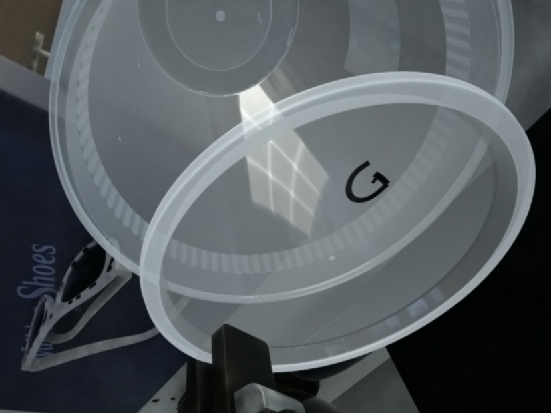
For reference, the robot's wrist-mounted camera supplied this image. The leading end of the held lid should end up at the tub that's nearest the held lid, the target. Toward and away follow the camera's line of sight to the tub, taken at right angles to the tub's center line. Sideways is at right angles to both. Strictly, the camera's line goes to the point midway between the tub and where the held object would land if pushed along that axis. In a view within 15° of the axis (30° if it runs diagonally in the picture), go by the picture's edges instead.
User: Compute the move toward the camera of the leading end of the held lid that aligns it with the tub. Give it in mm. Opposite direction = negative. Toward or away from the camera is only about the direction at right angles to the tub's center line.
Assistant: +33.5
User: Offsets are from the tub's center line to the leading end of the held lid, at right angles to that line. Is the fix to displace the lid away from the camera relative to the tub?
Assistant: No
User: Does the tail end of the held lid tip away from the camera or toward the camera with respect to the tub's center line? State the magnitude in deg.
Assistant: Away, 2°
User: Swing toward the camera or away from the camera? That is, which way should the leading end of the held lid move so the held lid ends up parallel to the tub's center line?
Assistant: Away
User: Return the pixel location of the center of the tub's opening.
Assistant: (290,164)
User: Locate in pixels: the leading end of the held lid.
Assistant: (331,257)
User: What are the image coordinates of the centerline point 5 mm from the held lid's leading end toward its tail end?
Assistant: (336,268)
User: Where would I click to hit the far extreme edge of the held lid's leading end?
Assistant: (365,327)
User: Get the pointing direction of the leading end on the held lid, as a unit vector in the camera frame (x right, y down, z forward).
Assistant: [-0.20, -0.71, 0.67]
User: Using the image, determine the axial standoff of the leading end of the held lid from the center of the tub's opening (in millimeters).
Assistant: 7.3 mm
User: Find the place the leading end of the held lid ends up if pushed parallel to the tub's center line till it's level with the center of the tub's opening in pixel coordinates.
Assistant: (323,241)
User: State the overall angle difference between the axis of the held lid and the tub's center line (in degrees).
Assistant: 2°
